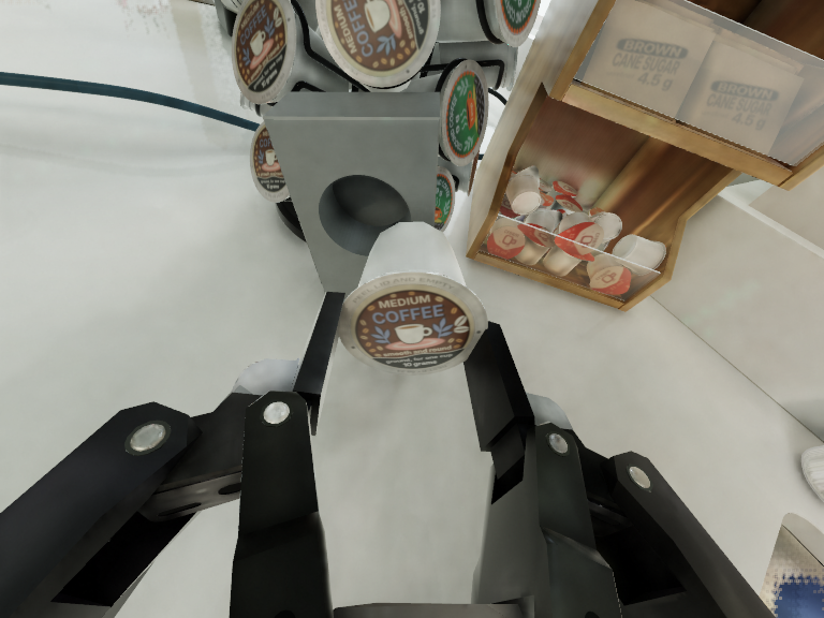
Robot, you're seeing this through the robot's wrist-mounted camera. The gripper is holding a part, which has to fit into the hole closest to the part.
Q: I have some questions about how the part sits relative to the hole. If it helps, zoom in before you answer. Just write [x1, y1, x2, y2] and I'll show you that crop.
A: [250, 150, 560, 460]
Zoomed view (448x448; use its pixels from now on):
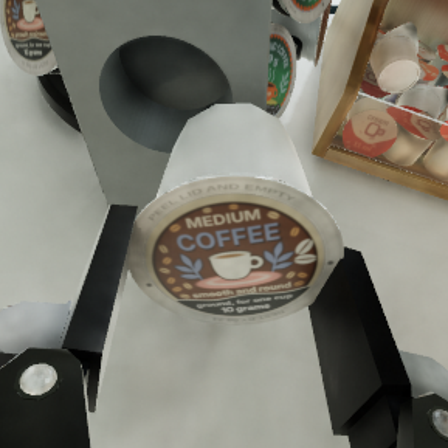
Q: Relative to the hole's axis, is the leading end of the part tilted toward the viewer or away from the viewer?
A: Away
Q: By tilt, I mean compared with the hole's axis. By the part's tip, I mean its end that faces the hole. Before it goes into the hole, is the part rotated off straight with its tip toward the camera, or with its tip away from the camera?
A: It's rotated with its tip away from the camera.
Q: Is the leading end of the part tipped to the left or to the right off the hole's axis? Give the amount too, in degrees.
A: Left, 2°
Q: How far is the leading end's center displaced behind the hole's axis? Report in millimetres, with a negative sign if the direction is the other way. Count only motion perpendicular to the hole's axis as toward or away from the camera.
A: 1.4
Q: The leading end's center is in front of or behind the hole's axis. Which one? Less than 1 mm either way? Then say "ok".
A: Behind
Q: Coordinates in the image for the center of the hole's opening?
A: x=166, y=101
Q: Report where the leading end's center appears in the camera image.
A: x=234, y=156
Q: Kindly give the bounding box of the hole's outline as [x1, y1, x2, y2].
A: [99, 35, 233, 153]
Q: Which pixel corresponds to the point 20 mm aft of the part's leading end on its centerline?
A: x=234, y=196
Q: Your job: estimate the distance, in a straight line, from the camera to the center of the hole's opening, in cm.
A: 14.8 cm
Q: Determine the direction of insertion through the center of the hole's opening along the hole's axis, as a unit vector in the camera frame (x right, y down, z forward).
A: [0.05, -0.77, 0.64]
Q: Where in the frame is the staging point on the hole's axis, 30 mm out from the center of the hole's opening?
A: x=150, y=161
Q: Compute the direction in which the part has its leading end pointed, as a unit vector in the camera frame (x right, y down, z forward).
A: [0.00, -0.68, 0.73]
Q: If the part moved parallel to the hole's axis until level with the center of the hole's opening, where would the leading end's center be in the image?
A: x=236, y=119
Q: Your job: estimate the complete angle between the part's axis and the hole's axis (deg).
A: 8°
